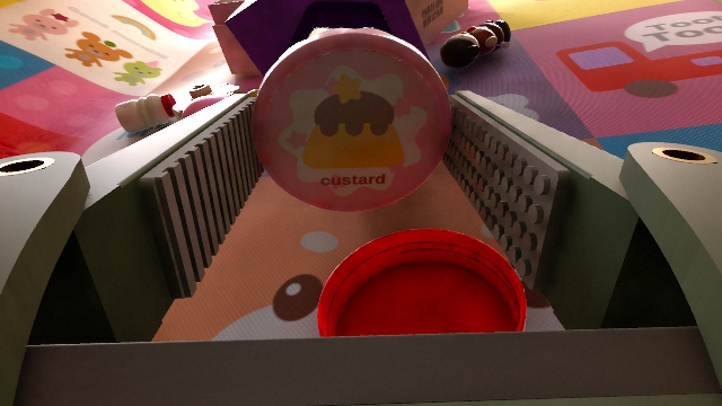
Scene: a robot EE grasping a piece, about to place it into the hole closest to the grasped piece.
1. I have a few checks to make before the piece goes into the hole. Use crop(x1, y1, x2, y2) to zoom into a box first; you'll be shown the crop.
crop(210, 0, 440, 230)
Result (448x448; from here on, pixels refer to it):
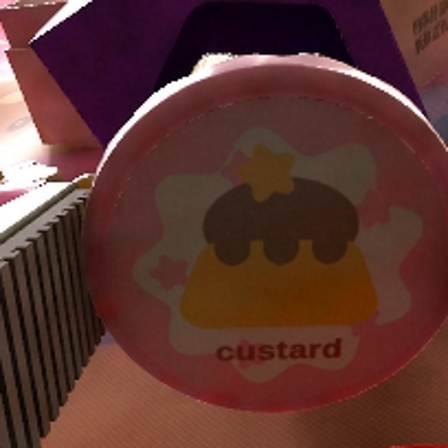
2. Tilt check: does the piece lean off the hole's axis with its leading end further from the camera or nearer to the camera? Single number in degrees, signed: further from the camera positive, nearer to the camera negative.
-3.2
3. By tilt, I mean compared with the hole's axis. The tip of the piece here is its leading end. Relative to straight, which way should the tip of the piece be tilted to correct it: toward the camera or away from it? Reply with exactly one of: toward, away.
away
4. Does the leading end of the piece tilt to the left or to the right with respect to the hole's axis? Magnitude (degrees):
Left, 1.4 degrees
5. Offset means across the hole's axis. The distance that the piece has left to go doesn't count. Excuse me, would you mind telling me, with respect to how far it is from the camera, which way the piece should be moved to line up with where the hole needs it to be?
Farther from the camera
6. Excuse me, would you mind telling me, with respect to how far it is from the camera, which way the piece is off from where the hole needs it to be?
Too near the camera
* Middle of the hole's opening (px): x=260, y=120
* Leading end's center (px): x=263, y=154
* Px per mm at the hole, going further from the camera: 4.7
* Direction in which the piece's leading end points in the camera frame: [-0.09, -0.65, 0.76]
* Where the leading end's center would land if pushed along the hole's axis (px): x=260, y=117
